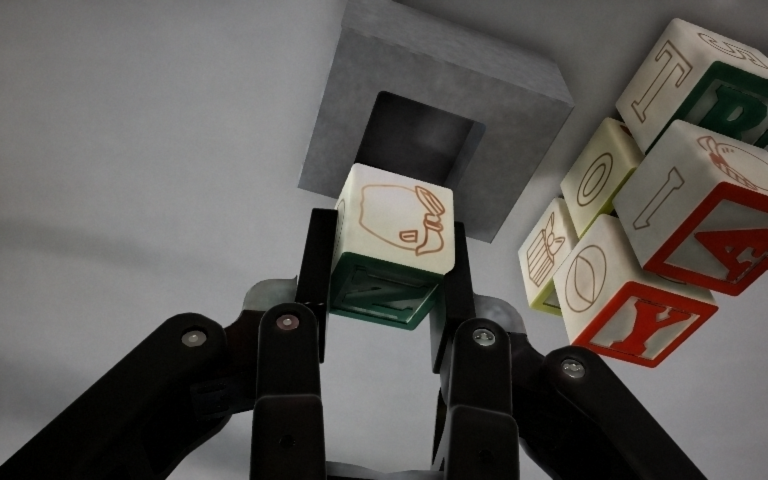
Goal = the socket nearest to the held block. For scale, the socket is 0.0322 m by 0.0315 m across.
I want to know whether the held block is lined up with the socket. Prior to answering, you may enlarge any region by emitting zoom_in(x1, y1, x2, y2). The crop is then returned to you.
zoom_in(240, 40, 560, 360)
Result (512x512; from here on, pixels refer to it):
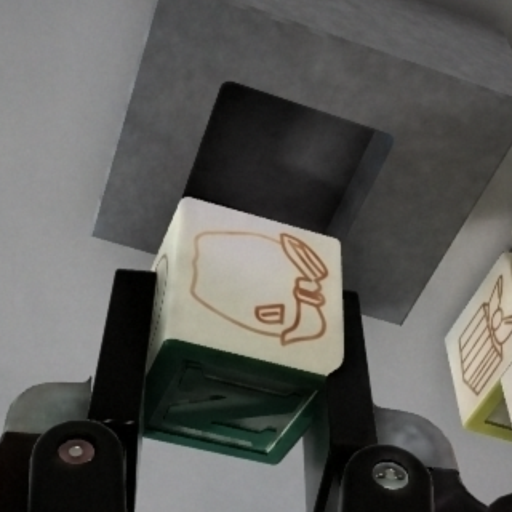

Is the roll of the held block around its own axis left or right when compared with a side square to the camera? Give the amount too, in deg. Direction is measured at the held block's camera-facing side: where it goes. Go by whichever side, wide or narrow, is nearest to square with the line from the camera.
Right, 17 degrees

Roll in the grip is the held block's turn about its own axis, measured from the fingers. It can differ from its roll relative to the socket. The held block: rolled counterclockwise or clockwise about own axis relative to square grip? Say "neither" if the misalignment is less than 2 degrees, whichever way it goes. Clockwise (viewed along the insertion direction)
Clockwise

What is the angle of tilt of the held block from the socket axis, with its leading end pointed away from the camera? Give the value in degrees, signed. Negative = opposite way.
-12

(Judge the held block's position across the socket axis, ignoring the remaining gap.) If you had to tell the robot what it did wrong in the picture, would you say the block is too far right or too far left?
I'd say it's too far left.

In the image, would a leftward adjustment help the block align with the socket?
No

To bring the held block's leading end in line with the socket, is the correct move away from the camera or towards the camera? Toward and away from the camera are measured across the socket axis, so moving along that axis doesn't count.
Towards

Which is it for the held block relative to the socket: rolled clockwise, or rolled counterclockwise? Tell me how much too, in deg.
Clockwise, 1 degree
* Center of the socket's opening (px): (279, 184)
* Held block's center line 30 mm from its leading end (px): (227, 407)
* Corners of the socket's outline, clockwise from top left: (223, 78), (398, 135), (326, 275), (170, 229)
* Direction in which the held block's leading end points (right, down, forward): [0.05, -0.80, 0.60]

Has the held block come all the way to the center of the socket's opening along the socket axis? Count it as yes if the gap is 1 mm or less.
No
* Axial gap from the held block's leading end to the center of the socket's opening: 7 mm
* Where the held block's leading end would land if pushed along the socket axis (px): (237, 244)
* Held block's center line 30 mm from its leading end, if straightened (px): (228, 383)
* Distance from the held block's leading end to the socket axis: 15 mm
